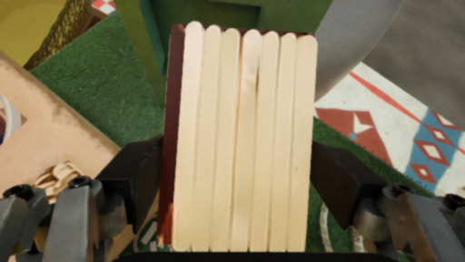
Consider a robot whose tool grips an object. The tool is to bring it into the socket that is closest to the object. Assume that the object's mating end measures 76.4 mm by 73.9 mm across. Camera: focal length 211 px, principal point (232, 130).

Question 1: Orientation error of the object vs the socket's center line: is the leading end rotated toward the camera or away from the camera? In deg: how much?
Toward, 22.4°
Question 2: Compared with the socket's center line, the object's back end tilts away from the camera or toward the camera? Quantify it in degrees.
Away, 22.4°
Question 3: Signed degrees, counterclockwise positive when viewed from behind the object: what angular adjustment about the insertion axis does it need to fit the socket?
-1.6
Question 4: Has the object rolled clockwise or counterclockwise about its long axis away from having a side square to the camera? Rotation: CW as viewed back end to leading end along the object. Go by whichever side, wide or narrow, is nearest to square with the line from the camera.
Clockwise
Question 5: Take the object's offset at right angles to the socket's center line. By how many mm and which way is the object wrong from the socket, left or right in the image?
23.7 mm right
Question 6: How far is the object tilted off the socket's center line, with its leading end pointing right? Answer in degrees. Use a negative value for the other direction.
-0.8
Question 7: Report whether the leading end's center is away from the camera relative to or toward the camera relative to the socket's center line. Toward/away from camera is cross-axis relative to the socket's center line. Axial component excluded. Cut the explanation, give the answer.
Toward
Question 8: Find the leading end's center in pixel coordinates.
(238, 53)
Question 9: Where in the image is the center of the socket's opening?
(204, 47)
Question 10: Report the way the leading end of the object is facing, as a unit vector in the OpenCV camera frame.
[0.04, -1.00, 0.01]
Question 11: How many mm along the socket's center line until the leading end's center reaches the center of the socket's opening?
15.3 mm
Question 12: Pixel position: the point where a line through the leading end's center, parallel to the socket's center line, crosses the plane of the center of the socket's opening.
(238, 35)
